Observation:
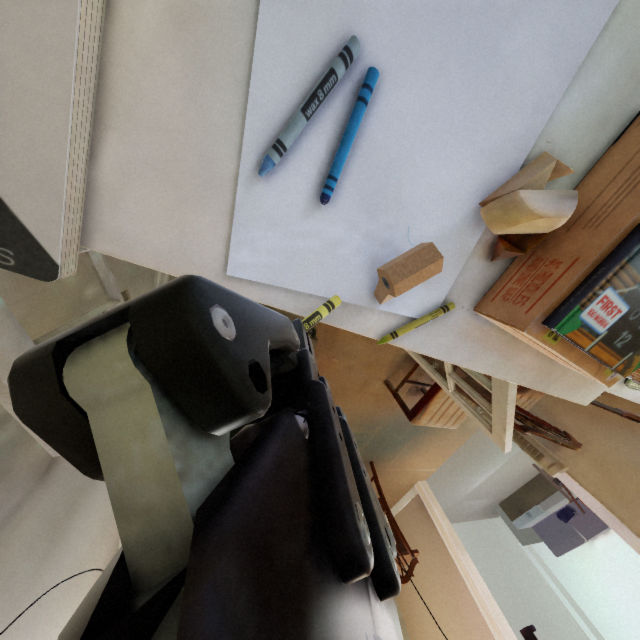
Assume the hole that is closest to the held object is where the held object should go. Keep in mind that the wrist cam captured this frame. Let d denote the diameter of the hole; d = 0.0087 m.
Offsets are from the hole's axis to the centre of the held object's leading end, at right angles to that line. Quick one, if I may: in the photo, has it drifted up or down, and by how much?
Up, 7.1 mm
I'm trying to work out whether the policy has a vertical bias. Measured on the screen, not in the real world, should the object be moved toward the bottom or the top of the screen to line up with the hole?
Bottom
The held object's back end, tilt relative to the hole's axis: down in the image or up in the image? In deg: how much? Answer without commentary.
down, 8°
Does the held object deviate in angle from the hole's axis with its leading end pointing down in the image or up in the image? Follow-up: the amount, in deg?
up, 8°
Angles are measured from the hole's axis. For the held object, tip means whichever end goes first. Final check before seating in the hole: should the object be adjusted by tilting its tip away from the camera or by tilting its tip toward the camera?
It should be adjusted by tilting its tip 27° toward the camera.
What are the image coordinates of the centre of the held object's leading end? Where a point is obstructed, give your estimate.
(337, 299)
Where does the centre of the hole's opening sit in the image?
(385, 283)
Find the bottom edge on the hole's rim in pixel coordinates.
(388, 288)
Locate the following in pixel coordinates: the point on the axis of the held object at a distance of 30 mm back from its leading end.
(307, 323)
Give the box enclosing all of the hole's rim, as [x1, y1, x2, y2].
[382, 277, 389, 288]
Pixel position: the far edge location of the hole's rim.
(384, 283)
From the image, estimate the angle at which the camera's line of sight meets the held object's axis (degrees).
60°
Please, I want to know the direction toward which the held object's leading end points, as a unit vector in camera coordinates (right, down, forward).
[0.71, -0.58, 0.39]
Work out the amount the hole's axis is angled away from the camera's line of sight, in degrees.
73°
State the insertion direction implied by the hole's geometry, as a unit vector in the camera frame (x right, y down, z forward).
[0.87, -0.49, -0.06]
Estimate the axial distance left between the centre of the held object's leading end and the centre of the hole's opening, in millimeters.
36.2 mm
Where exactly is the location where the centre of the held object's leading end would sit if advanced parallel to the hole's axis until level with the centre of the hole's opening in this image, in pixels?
(380, 274)
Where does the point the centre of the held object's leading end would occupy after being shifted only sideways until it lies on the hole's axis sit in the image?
(342, 307)
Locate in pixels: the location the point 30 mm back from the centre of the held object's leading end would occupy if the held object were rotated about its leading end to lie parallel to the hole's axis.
(302, 319)
